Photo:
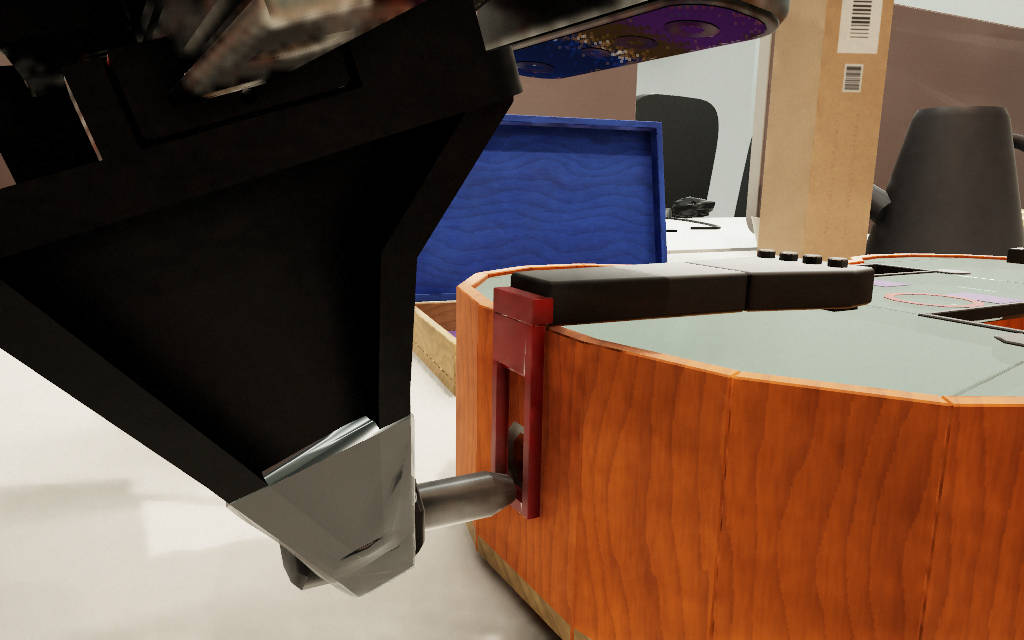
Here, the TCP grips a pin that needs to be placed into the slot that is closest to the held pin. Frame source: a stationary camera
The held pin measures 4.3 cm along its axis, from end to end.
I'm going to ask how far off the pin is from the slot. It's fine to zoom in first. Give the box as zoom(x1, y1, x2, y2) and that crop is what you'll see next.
zoom(310, 160, 790, 640)
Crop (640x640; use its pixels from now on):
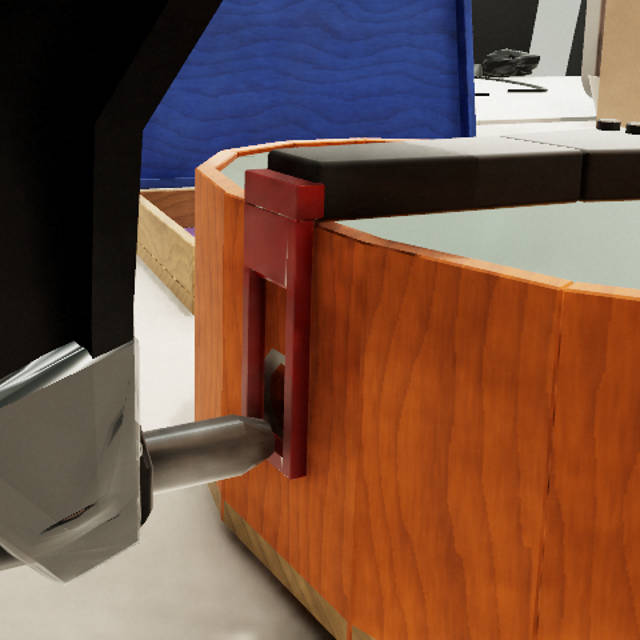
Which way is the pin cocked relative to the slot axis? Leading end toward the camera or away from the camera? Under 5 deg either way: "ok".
ok
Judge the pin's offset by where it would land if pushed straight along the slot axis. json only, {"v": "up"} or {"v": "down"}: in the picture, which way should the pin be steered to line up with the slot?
{"v": "up"}
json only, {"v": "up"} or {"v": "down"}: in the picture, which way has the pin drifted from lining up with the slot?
{"v": "down"}
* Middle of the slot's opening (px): [265, 360]
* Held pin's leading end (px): [267, 438]
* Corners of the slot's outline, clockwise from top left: [250, 272], [284, 289], [281, 450], [249, 425]
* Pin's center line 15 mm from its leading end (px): [173, 457]
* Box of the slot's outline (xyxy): [249, 272, 284, 450]
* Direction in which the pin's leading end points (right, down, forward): [0.87, -0.07, 0.49]
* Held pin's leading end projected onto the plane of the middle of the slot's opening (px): [278, 435]
